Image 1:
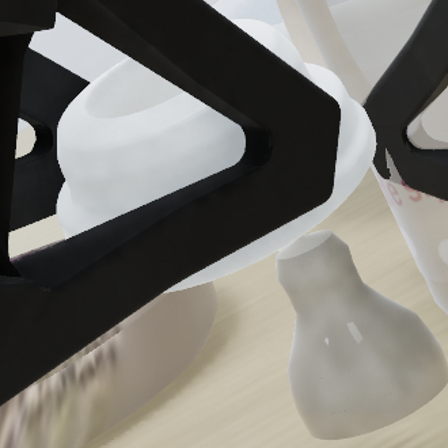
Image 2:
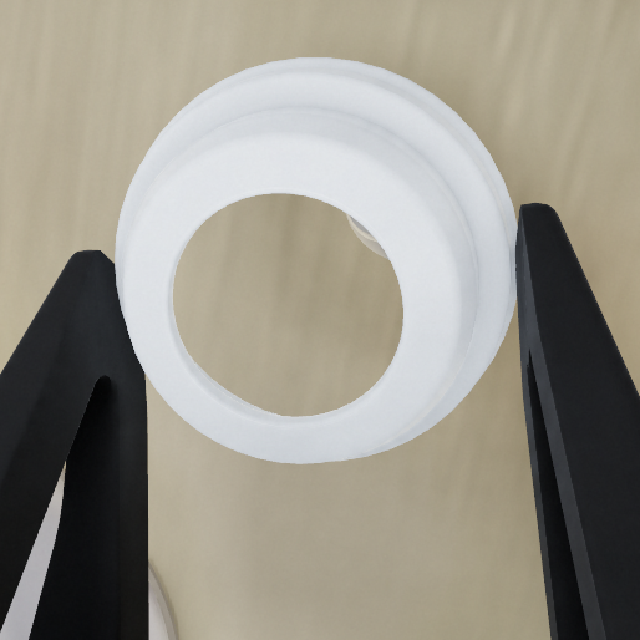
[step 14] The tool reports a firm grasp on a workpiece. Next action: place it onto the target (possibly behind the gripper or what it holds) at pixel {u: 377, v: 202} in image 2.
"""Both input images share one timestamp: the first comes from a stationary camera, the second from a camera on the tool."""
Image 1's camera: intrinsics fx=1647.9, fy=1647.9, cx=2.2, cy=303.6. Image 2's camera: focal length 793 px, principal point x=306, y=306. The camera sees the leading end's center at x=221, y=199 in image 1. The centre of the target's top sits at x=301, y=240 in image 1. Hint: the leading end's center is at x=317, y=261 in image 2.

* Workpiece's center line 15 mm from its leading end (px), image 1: x=182, y=120
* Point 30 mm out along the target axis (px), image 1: x=220, y=70
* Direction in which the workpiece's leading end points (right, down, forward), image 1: [0.45, 0.79, 0.41]
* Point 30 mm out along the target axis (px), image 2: x=301, y=222
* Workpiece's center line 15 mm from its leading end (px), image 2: x=297, y=291
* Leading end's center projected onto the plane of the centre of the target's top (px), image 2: x=343, y=250
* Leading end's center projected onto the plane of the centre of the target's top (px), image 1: x=251, y=262
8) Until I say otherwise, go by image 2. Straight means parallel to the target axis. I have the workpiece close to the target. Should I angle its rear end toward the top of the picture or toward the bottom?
Top
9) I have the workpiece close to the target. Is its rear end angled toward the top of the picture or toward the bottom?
Bottom
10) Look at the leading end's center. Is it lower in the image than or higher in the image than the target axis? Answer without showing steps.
Lower
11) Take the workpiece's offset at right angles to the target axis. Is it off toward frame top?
No
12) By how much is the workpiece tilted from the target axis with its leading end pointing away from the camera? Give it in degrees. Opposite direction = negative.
+8.7
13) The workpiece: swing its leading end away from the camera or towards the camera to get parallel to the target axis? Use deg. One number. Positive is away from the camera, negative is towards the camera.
-8.7
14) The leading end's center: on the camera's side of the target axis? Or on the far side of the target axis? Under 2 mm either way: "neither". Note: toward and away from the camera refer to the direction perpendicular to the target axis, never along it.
Far side
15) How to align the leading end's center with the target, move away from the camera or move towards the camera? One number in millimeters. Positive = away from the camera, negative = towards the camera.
-7
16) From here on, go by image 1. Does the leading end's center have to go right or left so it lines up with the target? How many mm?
9 mm right
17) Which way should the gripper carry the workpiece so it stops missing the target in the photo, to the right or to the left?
It should carry it to the right.
